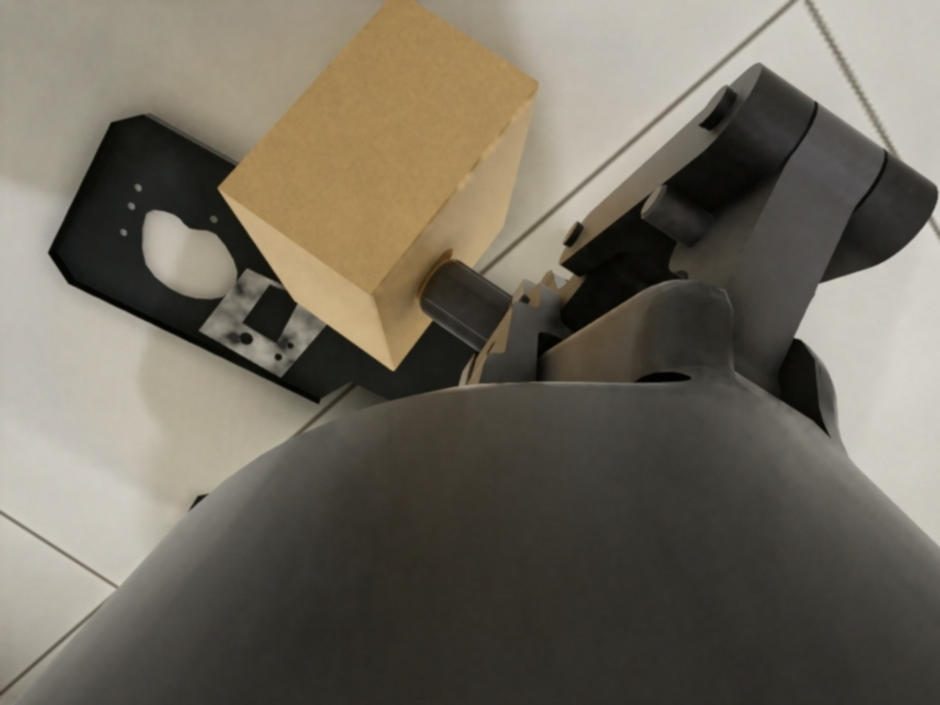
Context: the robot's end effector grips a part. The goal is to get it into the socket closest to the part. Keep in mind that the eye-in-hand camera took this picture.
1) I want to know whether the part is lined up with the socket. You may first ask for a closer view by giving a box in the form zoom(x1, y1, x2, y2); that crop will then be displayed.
zoom(380, 200, 550, 370)
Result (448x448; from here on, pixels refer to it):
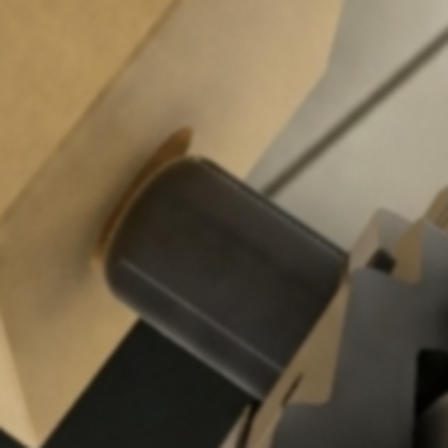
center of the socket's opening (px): [142, 198]
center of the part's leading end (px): [137, 211]
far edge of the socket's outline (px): [155, 208]
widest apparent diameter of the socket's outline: 173 px
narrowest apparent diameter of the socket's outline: 35 px
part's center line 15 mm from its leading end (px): [252, 290]
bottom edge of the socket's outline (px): [93, 269]
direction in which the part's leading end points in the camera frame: [-0.82, -0.57, 0.11]
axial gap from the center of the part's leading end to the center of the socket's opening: 1.3 mm
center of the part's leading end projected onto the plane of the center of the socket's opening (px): [126, 204]
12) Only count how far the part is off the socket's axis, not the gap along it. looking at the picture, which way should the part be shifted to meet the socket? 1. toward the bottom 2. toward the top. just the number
2
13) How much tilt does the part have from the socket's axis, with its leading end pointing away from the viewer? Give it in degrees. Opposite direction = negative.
1
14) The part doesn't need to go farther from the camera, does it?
Yes, it does.
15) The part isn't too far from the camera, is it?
No, it isn't.
